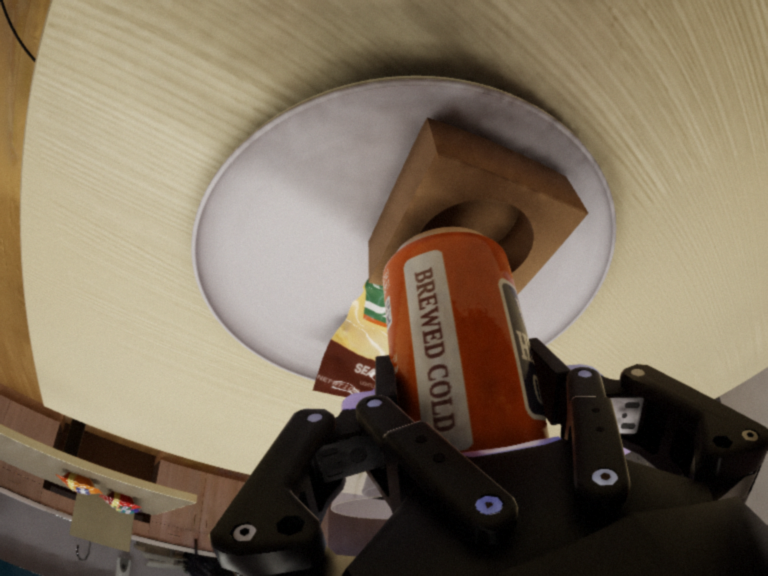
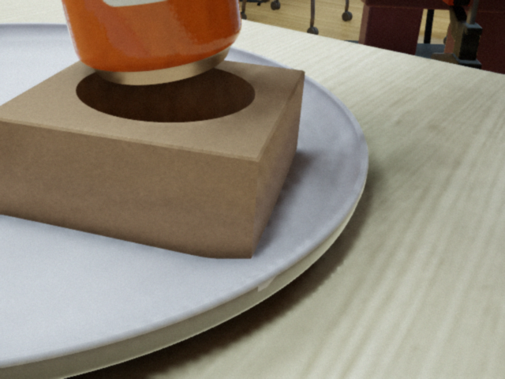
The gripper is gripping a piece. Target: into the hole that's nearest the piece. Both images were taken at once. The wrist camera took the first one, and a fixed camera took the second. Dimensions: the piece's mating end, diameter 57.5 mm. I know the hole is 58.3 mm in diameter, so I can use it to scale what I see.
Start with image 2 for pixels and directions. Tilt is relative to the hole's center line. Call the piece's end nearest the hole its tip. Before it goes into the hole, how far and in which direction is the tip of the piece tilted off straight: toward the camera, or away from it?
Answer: 3° away from the camera
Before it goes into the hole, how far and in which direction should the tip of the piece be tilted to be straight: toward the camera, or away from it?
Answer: 3° toward the camera
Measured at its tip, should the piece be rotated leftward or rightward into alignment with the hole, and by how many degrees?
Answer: Leftward, 10°
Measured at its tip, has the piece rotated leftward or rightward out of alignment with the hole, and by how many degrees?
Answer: Rightward, 10°
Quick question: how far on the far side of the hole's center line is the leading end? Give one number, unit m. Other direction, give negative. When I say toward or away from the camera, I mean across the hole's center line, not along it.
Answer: 0.0165
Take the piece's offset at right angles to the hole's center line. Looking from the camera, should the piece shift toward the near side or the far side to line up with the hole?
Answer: Near side
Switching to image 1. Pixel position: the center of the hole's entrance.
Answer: [475, 248]
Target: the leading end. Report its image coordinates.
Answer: [442, 257]
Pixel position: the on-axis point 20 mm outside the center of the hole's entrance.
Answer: [483, 279]
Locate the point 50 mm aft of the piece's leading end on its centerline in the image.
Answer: [460, 358]
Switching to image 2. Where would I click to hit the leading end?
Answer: [163, 59]
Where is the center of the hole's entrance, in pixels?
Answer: [167, 88]
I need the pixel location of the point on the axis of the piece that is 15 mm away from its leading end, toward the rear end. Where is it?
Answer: [155, 17]
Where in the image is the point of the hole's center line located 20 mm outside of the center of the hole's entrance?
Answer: [167, 27]
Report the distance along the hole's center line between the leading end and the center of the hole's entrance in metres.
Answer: 0.0048 m
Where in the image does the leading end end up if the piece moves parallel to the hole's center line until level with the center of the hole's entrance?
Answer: [163, 72]
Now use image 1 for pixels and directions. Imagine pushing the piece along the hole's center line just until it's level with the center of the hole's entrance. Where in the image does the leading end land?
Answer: [441, 250]
